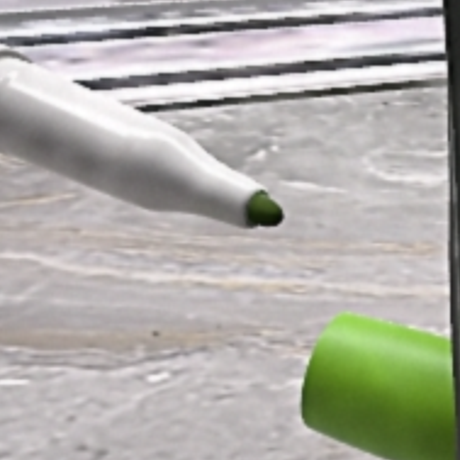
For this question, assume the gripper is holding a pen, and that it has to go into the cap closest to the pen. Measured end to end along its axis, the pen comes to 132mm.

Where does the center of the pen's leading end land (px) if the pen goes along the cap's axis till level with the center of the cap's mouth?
(352, 241)

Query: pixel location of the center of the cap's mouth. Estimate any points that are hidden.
(329, 370)

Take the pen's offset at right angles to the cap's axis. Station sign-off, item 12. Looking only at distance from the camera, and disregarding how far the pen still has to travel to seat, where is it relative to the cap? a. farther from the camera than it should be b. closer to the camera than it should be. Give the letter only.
b

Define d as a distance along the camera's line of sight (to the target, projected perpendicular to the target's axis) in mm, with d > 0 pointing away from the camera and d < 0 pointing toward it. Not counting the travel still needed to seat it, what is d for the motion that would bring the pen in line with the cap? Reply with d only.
4

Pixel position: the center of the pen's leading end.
(282, 219)

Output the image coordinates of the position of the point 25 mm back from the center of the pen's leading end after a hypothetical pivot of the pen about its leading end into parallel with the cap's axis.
(26, 139)

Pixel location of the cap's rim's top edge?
(345, 319)

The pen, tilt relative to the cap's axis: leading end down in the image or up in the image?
down

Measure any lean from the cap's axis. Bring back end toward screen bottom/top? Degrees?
Toward screen bottom, 5°

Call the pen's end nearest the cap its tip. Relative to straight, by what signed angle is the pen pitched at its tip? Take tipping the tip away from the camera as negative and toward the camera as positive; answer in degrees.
+9°

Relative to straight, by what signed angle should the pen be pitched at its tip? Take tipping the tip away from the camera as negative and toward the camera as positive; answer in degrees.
-9°
